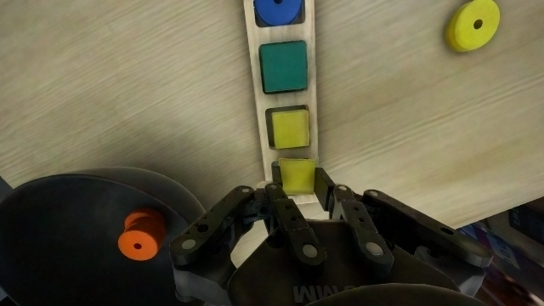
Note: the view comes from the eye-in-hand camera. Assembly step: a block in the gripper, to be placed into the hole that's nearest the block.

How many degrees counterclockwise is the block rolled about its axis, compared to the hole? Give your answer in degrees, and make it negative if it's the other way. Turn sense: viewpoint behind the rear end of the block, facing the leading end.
-9
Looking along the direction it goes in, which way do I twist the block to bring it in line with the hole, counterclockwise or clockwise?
Twist it 9° counterclockwise.
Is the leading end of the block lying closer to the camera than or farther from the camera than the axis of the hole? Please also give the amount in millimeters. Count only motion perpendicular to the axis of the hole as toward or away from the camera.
5 mm closer
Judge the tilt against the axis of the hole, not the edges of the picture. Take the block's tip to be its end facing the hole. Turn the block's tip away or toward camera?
toward
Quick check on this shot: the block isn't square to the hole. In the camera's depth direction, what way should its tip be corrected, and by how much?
Toward the camera, 13°
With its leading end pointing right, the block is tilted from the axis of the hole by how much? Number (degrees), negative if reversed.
-5
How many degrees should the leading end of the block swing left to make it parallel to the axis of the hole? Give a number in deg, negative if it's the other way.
-5
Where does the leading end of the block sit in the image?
(295, 175)
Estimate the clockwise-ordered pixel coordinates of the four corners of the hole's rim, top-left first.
(270, 161), (311, 157), (312, 193), (274, 197)
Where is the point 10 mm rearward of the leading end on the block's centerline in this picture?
(296, 177)
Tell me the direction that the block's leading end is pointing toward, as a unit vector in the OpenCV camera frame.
[-0.04, -0.05, 1.00]
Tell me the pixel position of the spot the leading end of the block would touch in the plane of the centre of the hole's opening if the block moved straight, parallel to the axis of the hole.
(293, 172)
